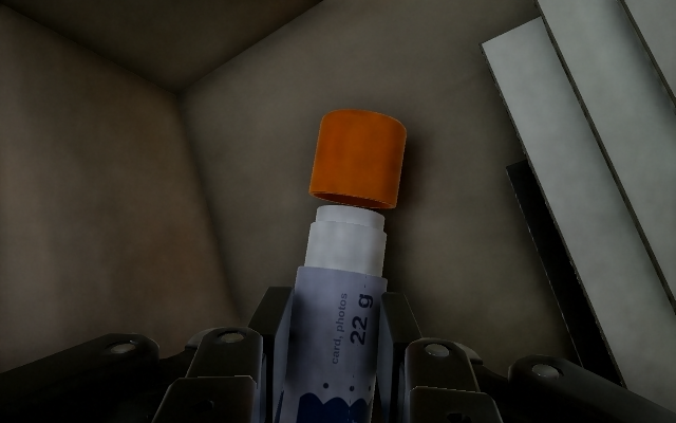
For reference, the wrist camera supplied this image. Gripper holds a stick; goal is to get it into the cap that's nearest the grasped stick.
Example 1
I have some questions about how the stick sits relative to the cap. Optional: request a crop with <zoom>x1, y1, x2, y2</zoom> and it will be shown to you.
<zoom>200, 73, 550, 423</zoom>
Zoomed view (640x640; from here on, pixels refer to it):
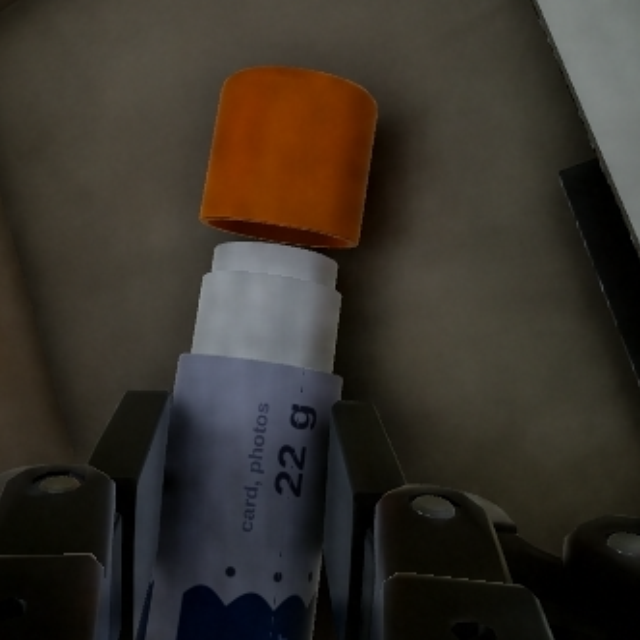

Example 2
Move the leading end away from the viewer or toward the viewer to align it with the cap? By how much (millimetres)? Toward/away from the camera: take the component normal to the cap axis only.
Hard to tell from this view: probably between 6 mm toward and 7 mm away. A closer look or another angle would help.

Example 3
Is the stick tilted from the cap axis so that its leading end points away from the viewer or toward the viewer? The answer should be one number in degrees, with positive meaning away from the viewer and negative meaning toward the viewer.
+7.4

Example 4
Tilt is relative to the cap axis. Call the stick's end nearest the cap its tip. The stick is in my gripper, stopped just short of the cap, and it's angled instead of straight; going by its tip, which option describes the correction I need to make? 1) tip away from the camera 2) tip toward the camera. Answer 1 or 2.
2

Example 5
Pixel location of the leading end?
(276, 258)

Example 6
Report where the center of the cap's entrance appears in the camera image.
(278, 233)

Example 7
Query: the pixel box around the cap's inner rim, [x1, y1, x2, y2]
[207, 219, 349, 246]

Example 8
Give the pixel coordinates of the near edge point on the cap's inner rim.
(279, 225)

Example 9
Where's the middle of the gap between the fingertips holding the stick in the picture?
(246, 453)

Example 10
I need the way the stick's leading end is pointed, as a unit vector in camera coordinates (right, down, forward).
[0.14, -0.97, 0.21]

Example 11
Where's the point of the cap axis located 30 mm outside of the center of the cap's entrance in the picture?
(249, 413)

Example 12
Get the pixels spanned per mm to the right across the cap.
6.0

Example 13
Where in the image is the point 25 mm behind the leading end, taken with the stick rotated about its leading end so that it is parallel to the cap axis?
(252, 408)

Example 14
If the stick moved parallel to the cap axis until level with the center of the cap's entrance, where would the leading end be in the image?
(279, 234)
